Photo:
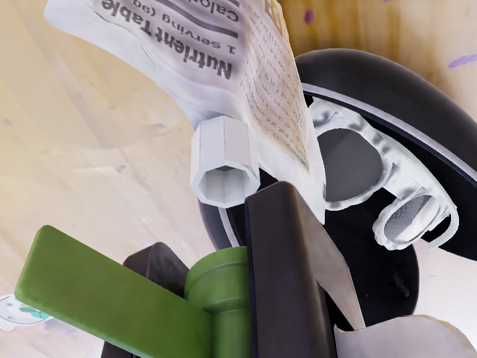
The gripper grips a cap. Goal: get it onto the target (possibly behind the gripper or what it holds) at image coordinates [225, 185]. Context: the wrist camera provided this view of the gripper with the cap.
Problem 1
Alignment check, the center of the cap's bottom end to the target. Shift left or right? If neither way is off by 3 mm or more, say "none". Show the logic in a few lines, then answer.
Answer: Leading end at (244, 282), target at (225, 185)
Gap along the axis ≈ 19.6 mm
Pushed straight on, it lands at (237, 190)
Its miss has a component of 11.8 px right
Scale that way ≈ 5.53 px/mm
Offset = 11.8 / 5.53 = 2.1 mm
=> none
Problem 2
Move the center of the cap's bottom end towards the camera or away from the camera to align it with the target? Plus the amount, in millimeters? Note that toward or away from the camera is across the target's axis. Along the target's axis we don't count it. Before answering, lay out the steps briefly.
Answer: Leading end at (244, 282), target at (225, 185)
Gap along the axis ≈ 19.6 mm
Pushed straight on, it lands at (237, 190)
Its miss has a component of 5.5 px away from the camera
Scale that way ≈ 3.82 px/mm
Offset = 5.5 / 3.82 = 1.4 mm
=> 1.4 mm towards
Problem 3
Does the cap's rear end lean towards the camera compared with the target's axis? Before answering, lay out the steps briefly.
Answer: If it were straight, the cap would be seen about 57° from end-on
It's seen about 53° from end-on
Its rear end leans 57 - 53 = 4° towards the camera, so its leading end points away from the camera
=> Yes
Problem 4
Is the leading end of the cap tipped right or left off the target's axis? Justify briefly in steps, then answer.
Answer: Leading end at (244, 282)
10 mm back along its center line: (244, 341)
If it were straight, that would be at (248, 343)
The difference has a component of 3.7 px left
At about 7.13 px/mm, that's 3.7 / 7.13 = 0.5 mm
Its rear end leans asin(0.5 / 10) = 3° that way, so its leading end points right
=> Right
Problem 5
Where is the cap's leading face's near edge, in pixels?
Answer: (242, 243)
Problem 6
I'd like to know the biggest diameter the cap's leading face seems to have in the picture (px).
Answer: 117
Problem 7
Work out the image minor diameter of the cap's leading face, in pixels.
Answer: 72
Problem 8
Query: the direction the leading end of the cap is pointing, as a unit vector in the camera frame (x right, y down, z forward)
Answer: [0.00, -0.67, 0.74]
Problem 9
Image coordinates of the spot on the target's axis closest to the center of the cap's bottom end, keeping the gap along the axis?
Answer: (230, 277)
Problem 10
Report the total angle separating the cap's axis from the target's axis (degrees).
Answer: 5
